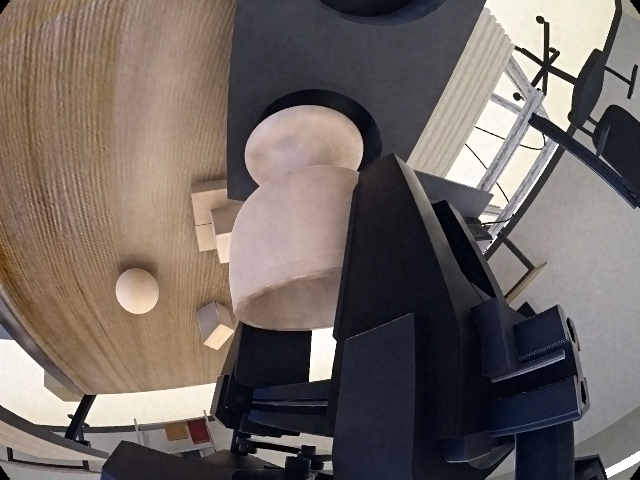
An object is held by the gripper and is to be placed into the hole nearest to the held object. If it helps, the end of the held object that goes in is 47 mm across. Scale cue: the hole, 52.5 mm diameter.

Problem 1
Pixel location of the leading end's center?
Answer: [304, 153]

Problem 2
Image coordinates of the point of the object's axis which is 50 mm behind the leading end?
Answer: [324, 282]

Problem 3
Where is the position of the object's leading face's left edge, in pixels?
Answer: [245, 155]

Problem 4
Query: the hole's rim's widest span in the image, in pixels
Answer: 131 px

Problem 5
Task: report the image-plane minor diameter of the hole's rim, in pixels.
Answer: 108 px

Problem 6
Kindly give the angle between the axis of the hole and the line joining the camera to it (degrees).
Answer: 33.4°

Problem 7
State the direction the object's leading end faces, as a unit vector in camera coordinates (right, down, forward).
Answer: [-0.14, -0.85, 0.51]

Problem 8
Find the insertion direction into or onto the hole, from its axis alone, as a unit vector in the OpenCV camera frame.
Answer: [0.04, -0.79, 0.61]

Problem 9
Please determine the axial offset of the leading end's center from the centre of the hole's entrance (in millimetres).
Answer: 8.5 mm

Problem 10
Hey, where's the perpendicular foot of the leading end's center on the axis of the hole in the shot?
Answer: [314, 162]

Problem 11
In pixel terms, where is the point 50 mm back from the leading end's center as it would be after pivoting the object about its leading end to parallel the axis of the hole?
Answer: [288, 273]

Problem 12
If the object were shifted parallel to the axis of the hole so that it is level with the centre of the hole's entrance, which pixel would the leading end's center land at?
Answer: [306, 141]

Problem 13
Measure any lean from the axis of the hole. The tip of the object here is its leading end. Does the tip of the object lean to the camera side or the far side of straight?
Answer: It leans to the camera side, by 5.7°.

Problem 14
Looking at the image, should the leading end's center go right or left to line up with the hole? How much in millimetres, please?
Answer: right, 4.2 mm

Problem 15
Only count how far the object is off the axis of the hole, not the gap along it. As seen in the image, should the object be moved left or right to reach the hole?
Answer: Right

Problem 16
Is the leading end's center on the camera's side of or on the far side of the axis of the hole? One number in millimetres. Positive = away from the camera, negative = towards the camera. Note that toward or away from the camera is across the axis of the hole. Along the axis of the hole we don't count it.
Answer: -3.6

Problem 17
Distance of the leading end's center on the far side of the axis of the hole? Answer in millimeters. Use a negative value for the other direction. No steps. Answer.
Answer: -3.6

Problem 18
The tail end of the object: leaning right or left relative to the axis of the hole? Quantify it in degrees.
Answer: right, 11.1°

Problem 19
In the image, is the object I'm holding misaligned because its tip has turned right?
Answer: No
